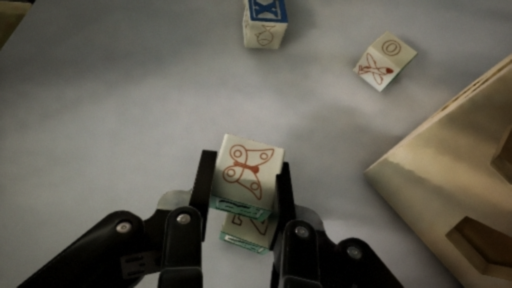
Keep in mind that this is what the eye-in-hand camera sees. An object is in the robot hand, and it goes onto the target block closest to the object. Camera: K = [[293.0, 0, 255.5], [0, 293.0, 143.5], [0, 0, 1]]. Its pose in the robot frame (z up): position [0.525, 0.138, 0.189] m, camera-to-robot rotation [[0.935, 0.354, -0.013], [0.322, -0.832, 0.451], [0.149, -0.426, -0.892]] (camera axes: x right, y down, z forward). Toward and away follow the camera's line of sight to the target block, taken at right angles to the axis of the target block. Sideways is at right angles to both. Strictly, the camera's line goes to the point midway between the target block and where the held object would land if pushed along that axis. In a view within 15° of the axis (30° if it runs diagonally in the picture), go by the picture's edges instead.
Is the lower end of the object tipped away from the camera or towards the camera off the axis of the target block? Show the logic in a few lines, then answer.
If it were straight, the object would be seen about 18° from end-on
It's seen about 16° from end-on
Its top leans 18 - 16 = 2° towards the camera, so its lower end points away from the camera
Answer: Away
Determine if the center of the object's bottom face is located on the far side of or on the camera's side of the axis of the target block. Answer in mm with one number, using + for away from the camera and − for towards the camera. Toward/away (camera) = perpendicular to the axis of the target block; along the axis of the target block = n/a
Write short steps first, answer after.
Lower end at [242, 187], target block at [255, 213]
Gap along the axis ≈ 5.7 mm
Pushed straight on, it lands at [241, 190]
Its miss has a component of 13.8 px away from the camera
Scale that way ≈ 1.77 px/mm
Offset = 13.8 / 1.77 = 7.8 mm
Answer: 7.8
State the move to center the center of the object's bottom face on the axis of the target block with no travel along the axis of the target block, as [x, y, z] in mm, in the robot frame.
[11.8, -9.2, 0.0]
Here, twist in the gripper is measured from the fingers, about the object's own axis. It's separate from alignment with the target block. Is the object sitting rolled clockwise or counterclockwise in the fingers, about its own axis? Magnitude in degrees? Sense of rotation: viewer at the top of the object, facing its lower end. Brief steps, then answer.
Across its lower end, its midline runs from [215, 180] to [268, 194]
Square in the fingers, that would run from [214, 183] to [269, 191]
So it's rolled about 8° clockwise
Answer: 8° clockwise
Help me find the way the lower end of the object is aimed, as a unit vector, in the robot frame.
[-0.01, 0.03, -1.00]
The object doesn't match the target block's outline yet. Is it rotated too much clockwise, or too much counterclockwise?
It's rotated too much counterclockwise.
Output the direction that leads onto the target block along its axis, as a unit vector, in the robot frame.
[0.00, 0.00, -1.00]
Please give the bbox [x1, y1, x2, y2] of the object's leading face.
[207, 155, 274, 222]
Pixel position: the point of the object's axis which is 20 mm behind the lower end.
[246, 176]
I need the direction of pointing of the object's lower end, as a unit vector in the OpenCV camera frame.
[-0.15, 0.39, 0.91]
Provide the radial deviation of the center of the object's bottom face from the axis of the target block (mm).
15.0
